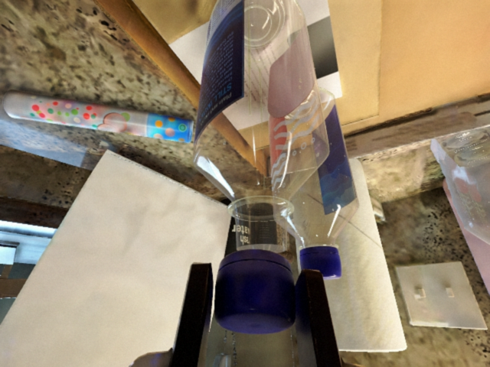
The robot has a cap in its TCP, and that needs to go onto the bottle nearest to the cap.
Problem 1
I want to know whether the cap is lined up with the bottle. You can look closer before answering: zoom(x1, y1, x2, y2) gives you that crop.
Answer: zoom(180, 220, 310, 350)
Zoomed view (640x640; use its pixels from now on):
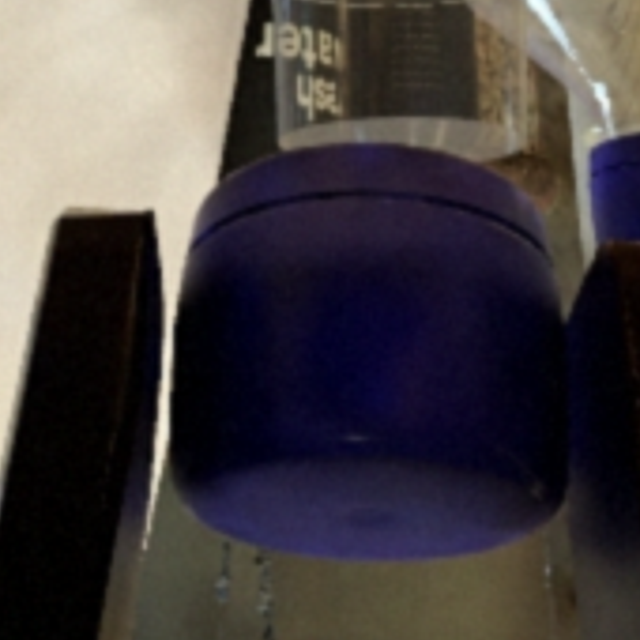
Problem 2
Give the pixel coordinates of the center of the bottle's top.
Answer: [401, 145]
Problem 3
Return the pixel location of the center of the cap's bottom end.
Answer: [368, 228]
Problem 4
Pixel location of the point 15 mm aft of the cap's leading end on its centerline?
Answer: [367, 414]
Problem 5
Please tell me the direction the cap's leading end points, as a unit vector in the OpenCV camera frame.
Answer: [0.03, -0.70, 0.71]
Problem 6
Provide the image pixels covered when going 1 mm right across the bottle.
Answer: 11.0
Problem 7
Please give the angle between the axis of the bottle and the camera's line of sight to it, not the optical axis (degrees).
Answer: 79
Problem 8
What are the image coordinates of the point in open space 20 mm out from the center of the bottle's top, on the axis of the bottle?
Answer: [408, 390]
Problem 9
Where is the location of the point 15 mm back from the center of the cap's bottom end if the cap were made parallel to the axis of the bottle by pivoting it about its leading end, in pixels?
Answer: [372, 425]
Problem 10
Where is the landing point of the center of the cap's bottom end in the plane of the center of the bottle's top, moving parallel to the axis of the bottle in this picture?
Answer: [366, 138]
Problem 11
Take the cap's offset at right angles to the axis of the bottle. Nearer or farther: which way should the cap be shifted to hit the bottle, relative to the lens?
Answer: Farther
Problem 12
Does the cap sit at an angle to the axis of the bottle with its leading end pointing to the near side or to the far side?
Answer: Far side
